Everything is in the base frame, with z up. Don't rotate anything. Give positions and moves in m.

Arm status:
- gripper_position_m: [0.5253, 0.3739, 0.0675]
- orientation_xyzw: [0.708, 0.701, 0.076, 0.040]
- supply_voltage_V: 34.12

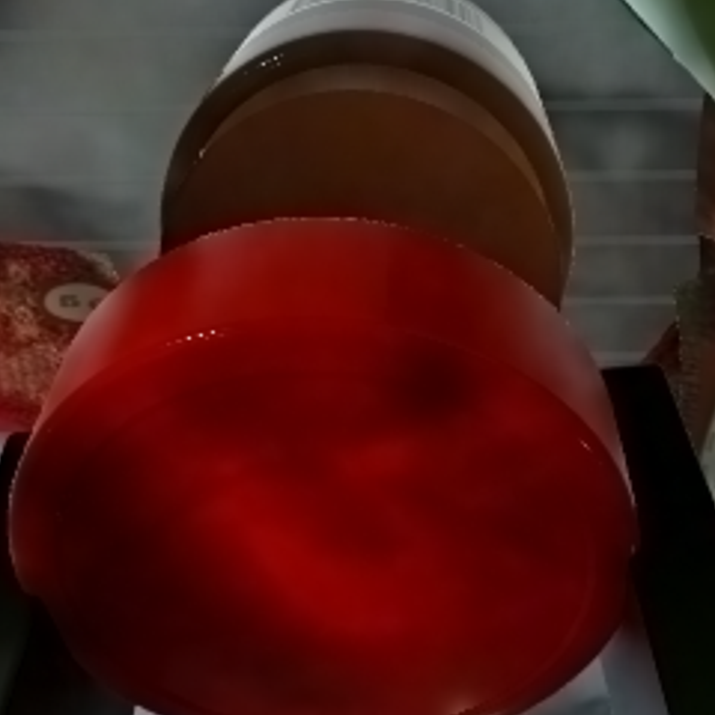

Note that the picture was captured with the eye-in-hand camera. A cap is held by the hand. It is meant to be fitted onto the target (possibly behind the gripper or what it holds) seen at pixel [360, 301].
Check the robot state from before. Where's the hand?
[0.5253, 0.3739, 0.0675]
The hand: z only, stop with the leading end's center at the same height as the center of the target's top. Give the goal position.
[0.5253, 0.3739, 0.0435]
